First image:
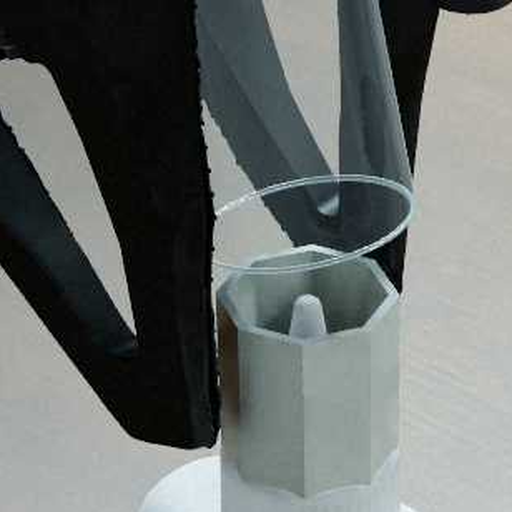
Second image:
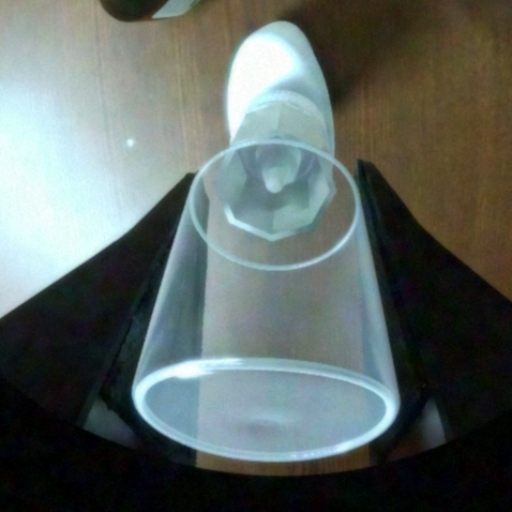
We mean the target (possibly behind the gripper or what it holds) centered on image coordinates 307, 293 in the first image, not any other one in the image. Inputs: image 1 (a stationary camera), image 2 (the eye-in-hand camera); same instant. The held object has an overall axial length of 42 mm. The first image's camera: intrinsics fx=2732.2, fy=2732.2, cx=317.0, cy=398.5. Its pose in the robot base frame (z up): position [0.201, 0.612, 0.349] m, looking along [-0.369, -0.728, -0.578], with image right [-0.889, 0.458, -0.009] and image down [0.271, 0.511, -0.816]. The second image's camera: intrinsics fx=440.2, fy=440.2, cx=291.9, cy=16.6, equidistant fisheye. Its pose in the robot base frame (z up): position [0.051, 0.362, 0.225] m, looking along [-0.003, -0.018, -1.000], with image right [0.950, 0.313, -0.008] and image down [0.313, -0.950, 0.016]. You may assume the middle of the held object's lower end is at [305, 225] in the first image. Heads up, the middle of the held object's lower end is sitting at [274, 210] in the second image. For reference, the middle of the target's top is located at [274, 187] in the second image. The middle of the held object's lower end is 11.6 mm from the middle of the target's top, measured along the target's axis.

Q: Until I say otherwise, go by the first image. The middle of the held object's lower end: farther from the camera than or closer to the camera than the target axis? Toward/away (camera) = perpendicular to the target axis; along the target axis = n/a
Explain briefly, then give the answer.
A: The first image: leading end at [305, 225], target at [307, 293]
The second image: leading end at [274, 210], target at [274, 187]
Let g be the gap along the axis, d the offset away from the first image's camera, and s the offset to the right in the first image
s ≈ -0.2 mm
In the first image it looks 9.4 mm out along the axis: 0.84 g + 0.55 d = 9.4
In the second image it looks 0.6 mm across the axis (right is positive): -0.61 d - 0.79 s = 0.6
Solving: g = 11.7 mm, d = -0.7 mm
Answer: Closer
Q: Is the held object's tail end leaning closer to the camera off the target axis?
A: No
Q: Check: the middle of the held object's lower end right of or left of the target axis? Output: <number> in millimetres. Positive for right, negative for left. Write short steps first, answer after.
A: Leading end at [305, 225], target at [307, 293]
Gap along the axis ≈ 11.6 mm
Pushed straight on, it lands at [306, 296]
Its miss has a component of 1.3 px left
Scale that way ≈ 7.16 px/mm
Offset = 1.3 / 7.16 = 0.2 mm
Answer: -0.2
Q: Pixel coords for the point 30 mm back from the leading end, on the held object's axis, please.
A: [264, 19]
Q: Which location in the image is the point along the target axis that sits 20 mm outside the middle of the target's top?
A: [306, 169]
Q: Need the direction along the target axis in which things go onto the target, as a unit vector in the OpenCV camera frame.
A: [0.01, 0.82, 0.58]
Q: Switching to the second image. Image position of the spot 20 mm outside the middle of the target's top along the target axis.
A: [268, 234]
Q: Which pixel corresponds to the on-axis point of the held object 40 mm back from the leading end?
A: [265, 413]
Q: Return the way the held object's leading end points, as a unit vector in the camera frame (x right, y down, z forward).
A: [-0.01, -0.24, 0.97]
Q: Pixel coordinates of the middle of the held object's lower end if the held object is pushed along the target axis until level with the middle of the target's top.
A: [277, 186]
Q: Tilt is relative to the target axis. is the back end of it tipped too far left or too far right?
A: right
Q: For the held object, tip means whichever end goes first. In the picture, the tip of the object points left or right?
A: left
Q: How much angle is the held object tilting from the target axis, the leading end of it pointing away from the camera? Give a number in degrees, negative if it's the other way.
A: -13
